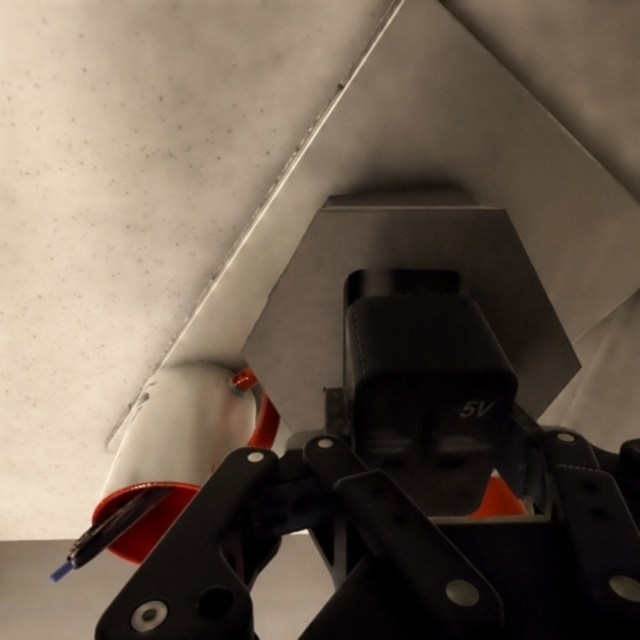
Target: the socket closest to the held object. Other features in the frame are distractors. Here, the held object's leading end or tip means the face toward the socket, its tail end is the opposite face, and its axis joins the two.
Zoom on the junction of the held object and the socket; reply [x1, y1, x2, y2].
[290, 130, 640, 480]
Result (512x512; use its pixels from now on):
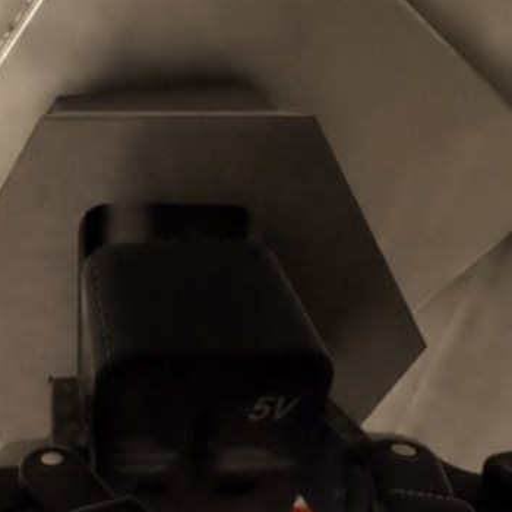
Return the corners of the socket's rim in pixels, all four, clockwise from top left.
[78, 202], [264, 205], [243, 460], [76, 448]
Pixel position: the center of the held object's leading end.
[168, 357]
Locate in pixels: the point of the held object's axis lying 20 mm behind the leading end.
[181, 411]
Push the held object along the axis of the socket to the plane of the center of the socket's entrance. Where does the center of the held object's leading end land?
[165, 334]
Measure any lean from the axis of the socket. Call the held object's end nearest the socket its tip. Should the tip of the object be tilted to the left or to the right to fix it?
The tip should be tilted to the right.
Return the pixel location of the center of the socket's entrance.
[163, 335]
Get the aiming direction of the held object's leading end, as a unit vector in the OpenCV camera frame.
[-0.01, -0.58, 0.81]
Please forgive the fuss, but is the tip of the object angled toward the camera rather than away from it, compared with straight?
Yes
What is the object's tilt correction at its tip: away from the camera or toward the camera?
The tip needs 21° away from the camera.
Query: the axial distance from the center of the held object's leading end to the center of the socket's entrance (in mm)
17.7
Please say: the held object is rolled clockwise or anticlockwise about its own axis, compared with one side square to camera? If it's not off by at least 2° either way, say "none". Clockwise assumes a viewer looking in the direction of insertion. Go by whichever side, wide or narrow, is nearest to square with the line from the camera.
clockwise
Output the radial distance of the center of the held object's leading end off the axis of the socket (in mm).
0.7
